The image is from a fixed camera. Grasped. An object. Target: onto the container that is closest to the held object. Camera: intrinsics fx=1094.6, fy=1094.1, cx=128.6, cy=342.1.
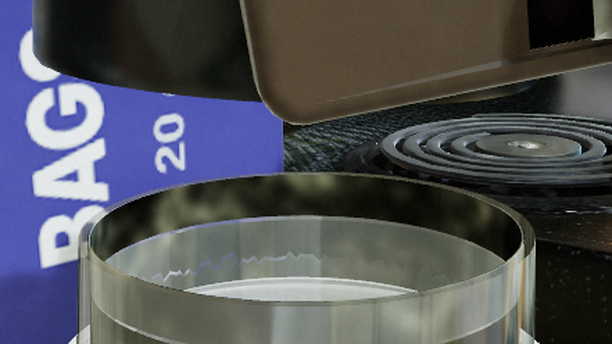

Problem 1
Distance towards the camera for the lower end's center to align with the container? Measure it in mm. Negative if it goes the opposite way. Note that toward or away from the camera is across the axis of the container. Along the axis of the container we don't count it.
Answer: +8.8

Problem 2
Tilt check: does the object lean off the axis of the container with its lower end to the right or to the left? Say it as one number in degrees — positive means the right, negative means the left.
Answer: -4

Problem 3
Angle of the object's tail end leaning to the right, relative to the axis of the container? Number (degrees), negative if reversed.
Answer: +4

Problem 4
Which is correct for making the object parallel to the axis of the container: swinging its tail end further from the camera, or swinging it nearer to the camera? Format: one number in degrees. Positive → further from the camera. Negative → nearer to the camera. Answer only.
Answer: -1

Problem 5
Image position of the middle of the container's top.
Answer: (300, 226)

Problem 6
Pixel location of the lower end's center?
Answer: (279, 62)

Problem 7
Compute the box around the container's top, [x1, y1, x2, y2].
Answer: [77, 171, 536, 306]

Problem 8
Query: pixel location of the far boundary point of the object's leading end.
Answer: (281, 35)

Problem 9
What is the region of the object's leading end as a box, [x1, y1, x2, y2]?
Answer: [33, 33, 539, 106]

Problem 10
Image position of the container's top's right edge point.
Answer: (535, 224)

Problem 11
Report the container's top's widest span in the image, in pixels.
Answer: 458

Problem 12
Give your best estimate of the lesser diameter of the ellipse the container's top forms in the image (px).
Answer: 135

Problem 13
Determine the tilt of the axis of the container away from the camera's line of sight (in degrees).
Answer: 73

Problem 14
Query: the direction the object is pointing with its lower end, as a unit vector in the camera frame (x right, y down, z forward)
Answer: [-0.03, 0.93, 0.38]

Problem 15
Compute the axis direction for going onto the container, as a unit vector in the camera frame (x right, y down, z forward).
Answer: [0.05, 0.92, 0.39]

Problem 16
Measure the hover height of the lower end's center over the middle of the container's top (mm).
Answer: 16.3

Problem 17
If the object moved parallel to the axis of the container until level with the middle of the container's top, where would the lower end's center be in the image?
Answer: (279, 204)
